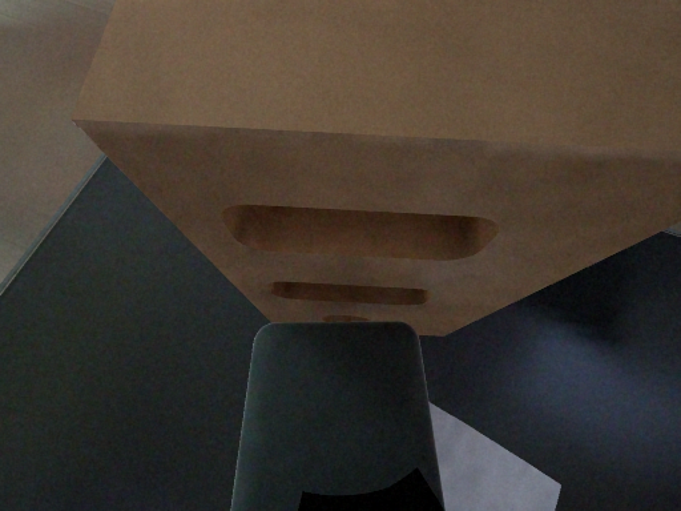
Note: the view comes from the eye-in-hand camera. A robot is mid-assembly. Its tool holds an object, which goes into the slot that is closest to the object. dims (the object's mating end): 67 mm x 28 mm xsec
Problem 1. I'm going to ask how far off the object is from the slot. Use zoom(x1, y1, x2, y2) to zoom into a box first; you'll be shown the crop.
zoom(170, 181, 500, 511)
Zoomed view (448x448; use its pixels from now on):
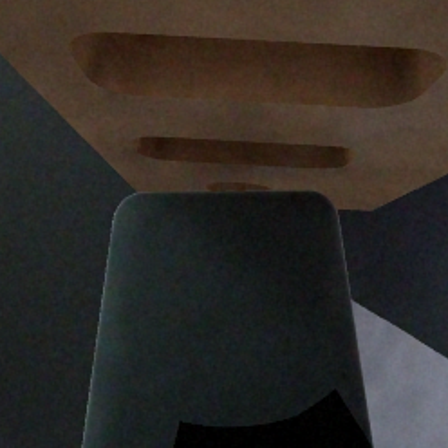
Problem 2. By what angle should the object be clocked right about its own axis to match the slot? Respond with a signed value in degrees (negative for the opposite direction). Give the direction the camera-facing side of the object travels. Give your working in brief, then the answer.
Across its leading end, its midline runs from (133, 201) to (318, 199)
Matched to the slot, that would run from (133, 200) to (318, 200)
So it's rolled about 1° left
=> 1
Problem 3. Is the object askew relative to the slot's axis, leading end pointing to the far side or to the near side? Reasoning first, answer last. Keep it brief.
If it were straight, the object would be seen about 81° from end-on
It's seen about 65° from end-on
Its rear end leans 81 - 65 = 16° to the near side, so its leading end points to the far side
=> Far side
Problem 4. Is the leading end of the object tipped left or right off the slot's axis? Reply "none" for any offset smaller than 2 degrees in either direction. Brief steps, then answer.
Leading end at (226, 200)
50 mm back along its center line: (227, 380)
If it were straight, that would be at (216, 379)
The difference has a component of 11.6 px right
At about 3.72 px/mm, that's 11.6 / 3.72 = 3.1 mm
Its rear end leans asin(3.1 / 50) = 4° that way, so its leading end points left
=> Left
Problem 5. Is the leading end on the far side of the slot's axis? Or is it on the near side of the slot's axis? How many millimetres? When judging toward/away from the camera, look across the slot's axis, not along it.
Hard to tell from this view: probably between 0.0 mm and 10.0 mm to the far side. I'd look again from closer, or from another side.
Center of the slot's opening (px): (243, 154)
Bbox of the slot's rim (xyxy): [125, 134, 365, 170]
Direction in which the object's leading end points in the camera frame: [-0.01, -0.80, 0.59]
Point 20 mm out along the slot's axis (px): (240, 218)
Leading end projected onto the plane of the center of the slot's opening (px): (228, 158)
